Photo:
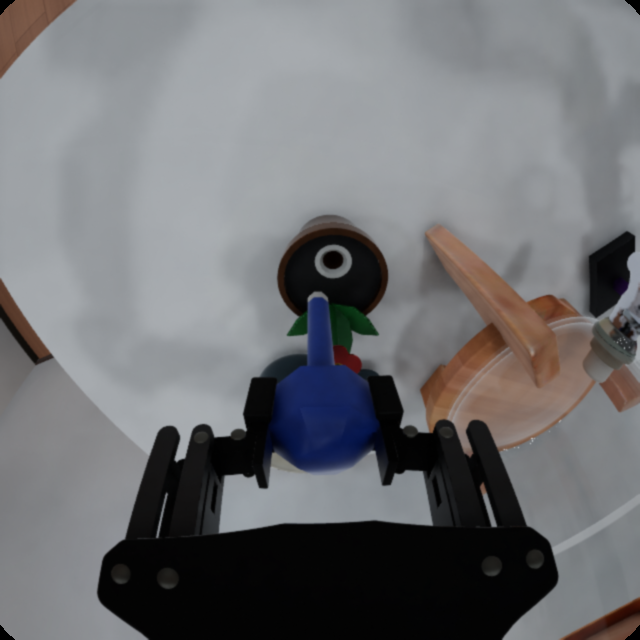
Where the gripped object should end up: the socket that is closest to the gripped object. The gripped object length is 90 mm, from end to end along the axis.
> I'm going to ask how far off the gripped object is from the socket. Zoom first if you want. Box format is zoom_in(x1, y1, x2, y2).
zoom_in(250, 230, 380, 360)
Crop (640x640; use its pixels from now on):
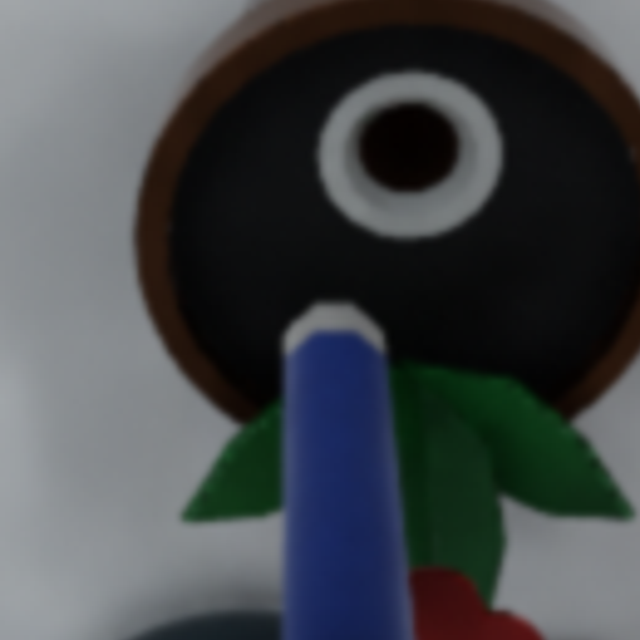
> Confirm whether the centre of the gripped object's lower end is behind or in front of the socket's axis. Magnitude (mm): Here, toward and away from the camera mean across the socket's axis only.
4.4 mm behind
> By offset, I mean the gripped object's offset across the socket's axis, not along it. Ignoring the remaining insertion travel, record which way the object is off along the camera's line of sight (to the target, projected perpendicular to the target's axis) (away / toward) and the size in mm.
Away, 4.4 mm
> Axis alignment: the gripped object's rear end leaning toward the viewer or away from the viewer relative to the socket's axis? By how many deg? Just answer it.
0.9° toward
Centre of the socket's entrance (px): (410, 157)
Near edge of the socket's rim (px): (407, 99)
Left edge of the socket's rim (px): (347, 161)
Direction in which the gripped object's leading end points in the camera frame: [-0.03, -0.57, 0.82]
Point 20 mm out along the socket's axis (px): (420, 234)
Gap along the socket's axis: 33.3 mm
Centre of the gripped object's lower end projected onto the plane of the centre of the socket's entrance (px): (331, 195)
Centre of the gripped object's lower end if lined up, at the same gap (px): (427, 295)
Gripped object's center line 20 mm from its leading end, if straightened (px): (335, 453)
